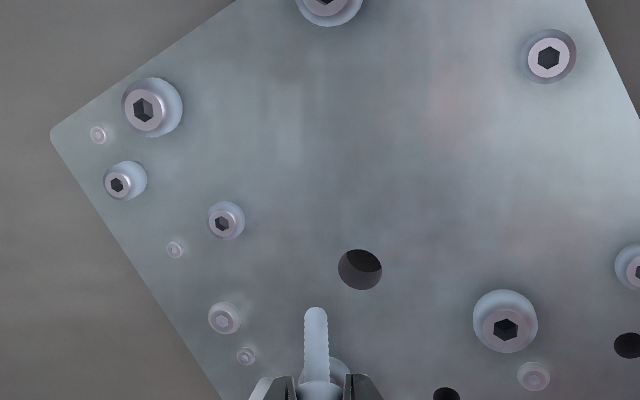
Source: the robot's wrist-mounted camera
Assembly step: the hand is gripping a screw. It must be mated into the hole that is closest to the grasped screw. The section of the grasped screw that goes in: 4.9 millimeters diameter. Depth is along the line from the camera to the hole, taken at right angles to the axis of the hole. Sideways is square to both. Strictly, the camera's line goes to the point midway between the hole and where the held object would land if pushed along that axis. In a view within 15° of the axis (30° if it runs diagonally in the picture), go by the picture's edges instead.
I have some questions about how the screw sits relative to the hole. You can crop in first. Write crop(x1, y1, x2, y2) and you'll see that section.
crop(210, 180, 430, 400)
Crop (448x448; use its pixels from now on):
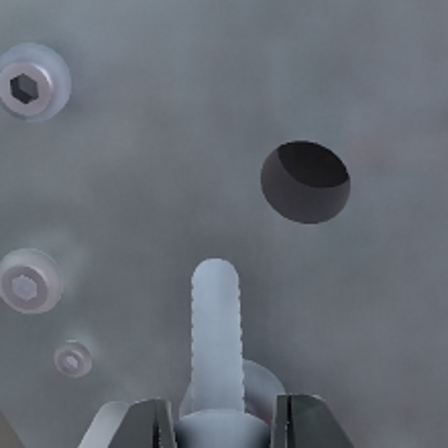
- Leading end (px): (215, 274)
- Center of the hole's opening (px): (305, 182)
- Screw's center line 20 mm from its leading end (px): (218, 422)
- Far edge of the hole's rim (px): (287, 219)
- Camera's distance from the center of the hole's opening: 12.4 cm
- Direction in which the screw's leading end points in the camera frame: [-0.02, -0.48, 0.88]
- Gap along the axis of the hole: 8.9 mm
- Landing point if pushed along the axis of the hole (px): (235, 234)
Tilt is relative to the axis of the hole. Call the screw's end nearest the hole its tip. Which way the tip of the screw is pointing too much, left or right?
It points too much to the left.
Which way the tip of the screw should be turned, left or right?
It should be turned to the right.
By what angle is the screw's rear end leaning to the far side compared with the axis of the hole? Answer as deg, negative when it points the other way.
+4
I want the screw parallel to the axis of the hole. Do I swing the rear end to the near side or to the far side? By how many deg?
Near side, 4°
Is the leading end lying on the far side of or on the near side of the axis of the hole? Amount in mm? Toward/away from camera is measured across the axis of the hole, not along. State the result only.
Far side, 9.7 mm
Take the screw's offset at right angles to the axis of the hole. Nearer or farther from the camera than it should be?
farther
